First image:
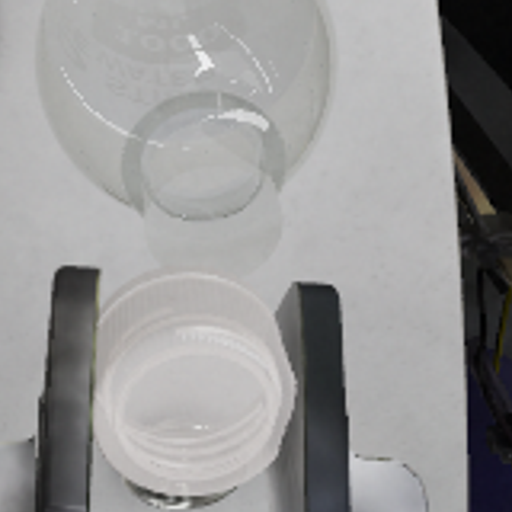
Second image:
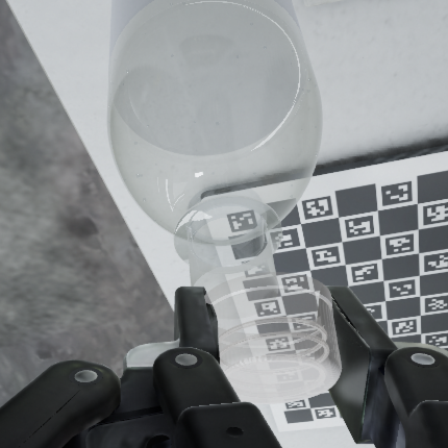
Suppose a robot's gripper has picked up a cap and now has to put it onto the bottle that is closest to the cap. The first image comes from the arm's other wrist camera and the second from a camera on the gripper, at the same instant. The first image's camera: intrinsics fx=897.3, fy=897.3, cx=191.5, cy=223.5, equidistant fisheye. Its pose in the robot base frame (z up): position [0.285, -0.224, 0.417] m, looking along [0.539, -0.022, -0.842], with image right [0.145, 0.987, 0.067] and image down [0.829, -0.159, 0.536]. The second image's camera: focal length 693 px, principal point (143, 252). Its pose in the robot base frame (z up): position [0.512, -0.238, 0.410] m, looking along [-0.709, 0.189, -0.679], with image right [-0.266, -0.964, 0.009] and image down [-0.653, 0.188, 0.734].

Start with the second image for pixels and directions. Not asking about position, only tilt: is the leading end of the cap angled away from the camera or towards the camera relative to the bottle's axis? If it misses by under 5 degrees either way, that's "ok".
towards

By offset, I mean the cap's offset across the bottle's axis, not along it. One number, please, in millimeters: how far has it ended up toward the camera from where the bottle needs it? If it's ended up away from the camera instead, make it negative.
+13.0 mm
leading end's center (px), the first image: (184, 351)
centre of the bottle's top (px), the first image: (205, 172)
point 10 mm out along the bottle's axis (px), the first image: (209, 200)
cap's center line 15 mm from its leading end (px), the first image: (192, 402)
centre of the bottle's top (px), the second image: (228, 242)
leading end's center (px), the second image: (264, 305)
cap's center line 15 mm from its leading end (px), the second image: (271, 363)
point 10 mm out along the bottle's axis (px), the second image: (231, 268)
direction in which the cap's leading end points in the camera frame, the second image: [0.00, -0.85, 0.53]
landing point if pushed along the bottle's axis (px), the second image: (248, 206)
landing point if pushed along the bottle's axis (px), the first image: (173, 235)

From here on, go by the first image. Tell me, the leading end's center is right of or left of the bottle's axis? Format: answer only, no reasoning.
left

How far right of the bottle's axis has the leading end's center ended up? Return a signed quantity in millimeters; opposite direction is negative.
-7.4
